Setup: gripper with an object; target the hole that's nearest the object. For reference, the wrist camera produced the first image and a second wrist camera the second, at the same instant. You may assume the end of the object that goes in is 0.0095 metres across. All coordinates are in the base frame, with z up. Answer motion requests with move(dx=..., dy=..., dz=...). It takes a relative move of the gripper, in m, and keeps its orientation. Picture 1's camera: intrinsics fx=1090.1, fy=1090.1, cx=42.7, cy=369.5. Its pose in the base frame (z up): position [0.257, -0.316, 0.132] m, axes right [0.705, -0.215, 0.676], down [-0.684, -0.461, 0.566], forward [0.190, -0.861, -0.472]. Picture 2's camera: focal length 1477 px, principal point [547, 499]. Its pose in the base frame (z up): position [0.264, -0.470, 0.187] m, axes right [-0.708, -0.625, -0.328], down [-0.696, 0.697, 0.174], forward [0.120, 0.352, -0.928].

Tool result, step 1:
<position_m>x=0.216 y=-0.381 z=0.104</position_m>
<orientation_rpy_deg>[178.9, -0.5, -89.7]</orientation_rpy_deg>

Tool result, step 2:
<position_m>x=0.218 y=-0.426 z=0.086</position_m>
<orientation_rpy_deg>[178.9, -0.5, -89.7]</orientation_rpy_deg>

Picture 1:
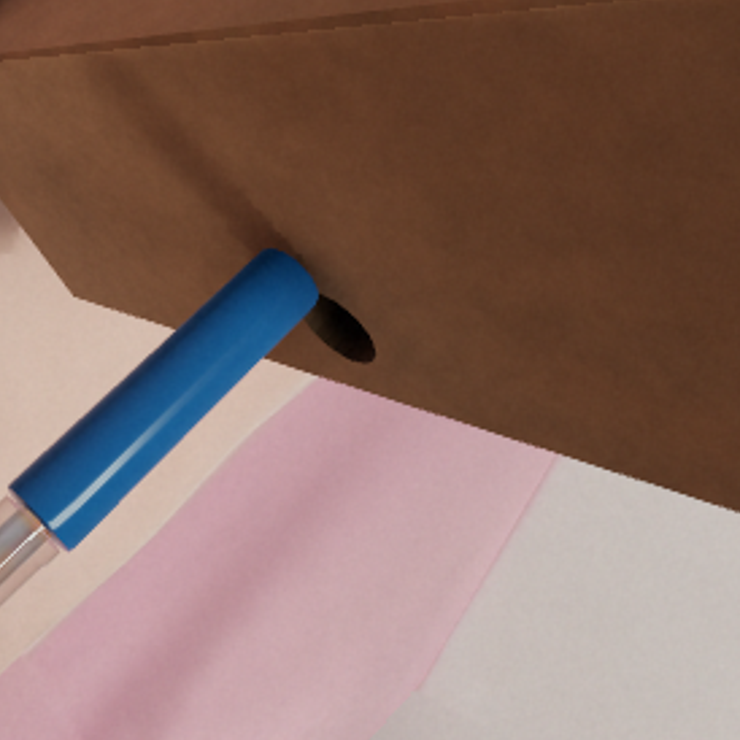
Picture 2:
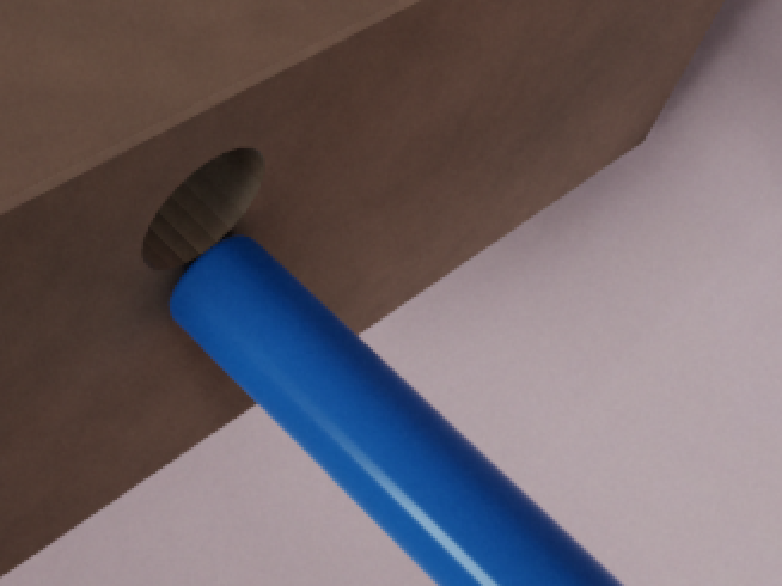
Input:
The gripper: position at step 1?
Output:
x=0.216 y=-0.381 z=0.104
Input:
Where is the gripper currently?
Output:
x=0.218 y=-0.426 z=0.086
